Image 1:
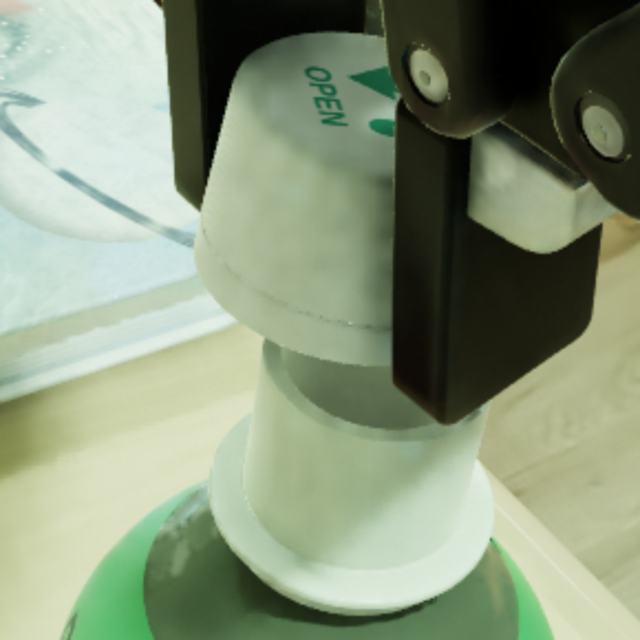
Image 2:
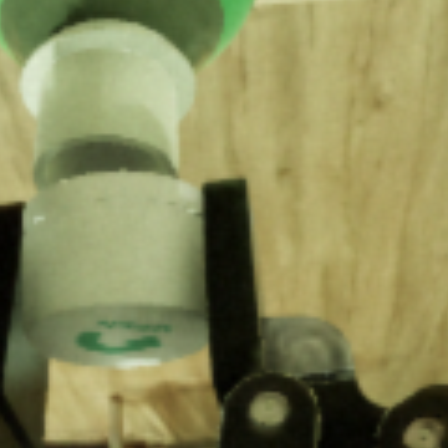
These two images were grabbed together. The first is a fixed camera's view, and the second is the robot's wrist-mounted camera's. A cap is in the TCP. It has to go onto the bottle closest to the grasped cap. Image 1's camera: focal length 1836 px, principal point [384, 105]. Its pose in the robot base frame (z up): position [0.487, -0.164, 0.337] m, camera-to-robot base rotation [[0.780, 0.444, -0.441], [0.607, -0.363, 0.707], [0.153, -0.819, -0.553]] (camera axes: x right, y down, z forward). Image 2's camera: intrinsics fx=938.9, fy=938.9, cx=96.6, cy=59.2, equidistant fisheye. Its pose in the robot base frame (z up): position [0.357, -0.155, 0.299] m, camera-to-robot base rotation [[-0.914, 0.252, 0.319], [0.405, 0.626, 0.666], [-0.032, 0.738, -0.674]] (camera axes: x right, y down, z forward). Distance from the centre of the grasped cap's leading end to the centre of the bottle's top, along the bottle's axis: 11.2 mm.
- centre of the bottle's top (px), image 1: [379, 357]
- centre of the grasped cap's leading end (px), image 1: [340, 273]
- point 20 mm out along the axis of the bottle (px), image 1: [410, 210]
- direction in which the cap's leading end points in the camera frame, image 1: [-0.22, 0.86, 0.47]
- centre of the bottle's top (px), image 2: [105, 179]
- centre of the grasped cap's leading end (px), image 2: [118, 217]
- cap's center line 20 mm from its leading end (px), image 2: [121, 335]
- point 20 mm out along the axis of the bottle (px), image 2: [101, 281]
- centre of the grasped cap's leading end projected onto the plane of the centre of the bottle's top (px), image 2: [119, 161]
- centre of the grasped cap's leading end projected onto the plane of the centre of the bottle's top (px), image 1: [325, 354]
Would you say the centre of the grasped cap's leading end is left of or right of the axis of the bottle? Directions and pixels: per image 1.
left
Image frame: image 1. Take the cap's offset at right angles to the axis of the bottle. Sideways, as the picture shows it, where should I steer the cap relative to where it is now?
Further right
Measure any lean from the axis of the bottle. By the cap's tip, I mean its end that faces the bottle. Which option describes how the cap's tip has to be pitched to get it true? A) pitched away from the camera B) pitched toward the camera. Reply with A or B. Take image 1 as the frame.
A
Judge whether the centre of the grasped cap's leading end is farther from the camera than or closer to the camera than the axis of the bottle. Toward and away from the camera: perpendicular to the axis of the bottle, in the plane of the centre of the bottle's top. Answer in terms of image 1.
closer
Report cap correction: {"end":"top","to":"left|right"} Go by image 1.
{"end":"top","to":"left"}
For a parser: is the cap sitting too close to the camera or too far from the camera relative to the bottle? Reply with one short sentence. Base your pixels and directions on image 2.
It is too close to the camera.
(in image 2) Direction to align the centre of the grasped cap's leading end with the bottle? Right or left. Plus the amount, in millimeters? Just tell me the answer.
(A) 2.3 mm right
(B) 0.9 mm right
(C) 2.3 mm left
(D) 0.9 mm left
C
